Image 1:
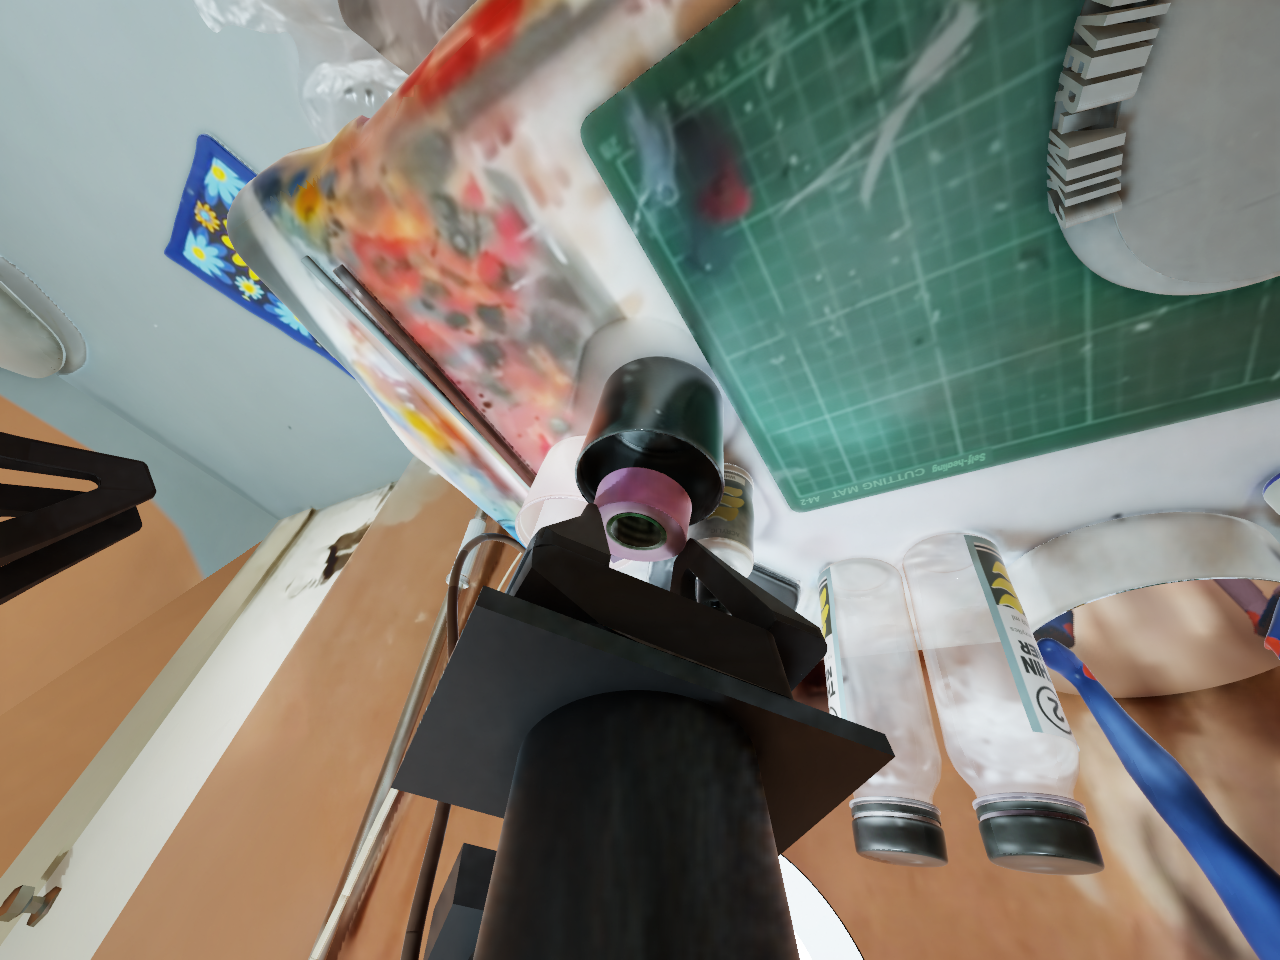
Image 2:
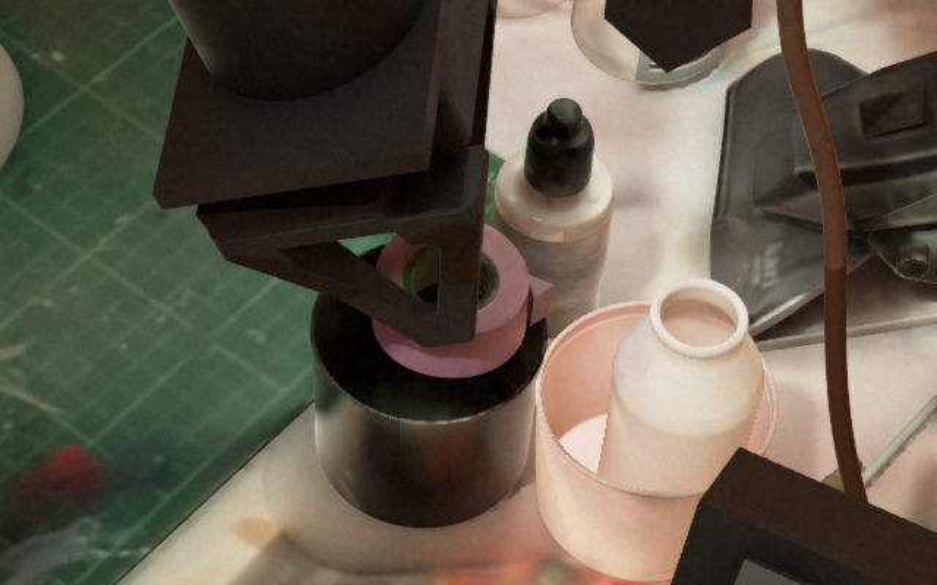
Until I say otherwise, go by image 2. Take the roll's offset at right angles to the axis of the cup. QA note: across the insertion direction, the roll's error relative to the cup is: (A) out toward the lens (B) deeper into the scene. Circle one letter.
B
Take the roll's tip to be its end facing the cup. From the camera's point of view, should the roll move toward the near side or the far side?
Toward the near side.
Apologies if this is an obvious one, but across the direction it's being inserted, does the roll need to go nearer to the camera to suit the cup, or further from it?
nearer
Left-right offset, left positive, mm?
-5.1 mm
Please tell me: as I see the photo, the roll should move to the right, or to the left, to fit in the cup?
To the left
